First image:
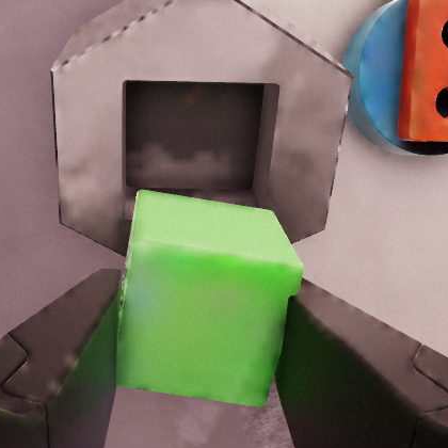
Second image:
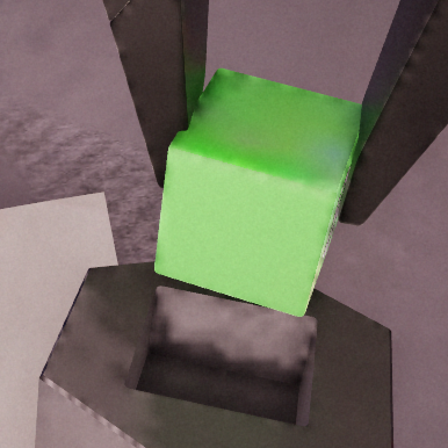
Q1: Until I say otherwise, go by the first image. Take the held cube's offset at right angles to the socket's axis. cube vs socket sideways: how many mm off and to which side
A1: 3.2 mm, left

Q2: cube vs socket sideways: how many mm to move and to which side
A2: 3.2 mm, right

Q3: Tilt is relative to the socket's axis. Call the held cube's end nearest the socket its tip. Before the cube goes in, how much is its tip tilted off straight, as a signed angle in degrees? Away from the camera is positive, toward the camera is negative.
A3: +8°

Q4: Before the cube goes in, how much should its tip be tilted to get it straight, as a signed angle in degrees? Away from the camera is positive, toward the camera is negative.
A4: -8°

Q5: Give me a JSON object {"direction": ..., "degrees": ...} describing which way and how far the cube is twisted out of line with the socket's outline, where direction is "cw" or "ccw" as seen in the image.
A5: {"direction": "cw", "degrees": 8}

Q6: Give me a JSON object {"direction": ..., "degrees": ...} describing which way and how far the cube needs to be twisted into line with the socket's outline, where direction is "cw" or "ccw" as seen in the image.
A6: {"direction": "ccw", "degrees": 8}

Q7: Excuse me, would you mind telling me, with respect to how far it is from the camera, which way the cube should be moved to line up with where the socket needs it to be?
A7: Nearer the camera

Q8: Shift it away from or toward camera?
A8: Toward

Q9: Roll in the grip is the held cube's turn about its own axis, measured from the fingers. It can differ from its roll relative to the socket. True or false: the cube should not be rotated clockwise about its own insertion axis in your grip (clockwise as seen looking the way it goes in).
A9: True
